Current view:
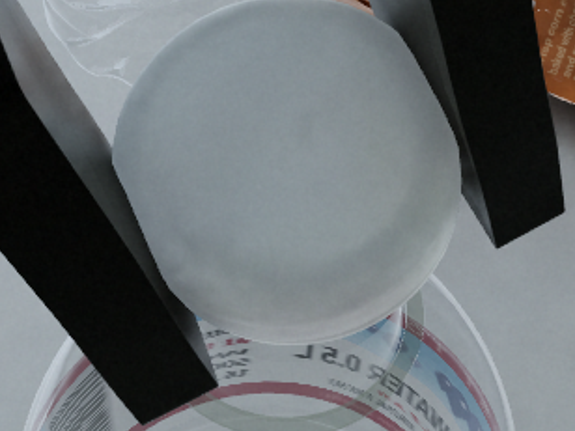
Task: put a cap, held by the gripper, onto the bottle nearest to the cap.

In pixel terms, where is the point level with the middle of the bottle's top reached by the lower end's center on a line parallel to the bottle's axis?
[294, 256]
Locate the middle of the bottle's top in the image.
[292, 256]
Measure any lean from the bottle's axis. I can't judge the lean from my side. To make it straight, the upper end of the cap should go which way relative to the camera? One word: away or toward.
away
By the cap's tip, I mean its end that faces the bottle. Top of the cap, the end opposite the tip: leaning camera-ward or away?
Camera-ward
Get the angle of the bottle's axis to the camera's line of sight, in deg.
31 degrees
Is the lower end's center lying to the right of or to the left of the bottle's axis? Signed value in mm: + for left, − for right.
-0.2
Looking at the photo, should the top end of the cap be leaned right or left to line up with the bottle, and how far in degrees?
Right, 7°
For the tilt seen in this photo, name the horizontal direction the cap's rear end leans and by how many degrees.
Left, 7°
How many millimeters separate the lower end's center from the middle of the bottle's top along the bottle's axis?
12.1 mm
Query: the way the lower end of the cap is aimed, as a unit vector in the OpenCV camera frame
[-0.06, 0.28, 0.96]
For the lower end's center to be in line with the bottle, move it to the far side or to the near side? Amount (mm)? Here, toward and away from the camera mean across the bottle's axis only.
Near side, 0.1 mm
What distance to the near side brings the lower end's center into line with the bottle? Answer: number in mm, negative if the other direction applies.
0.1
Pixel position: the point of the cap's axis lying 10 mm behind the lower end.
[285, 152]
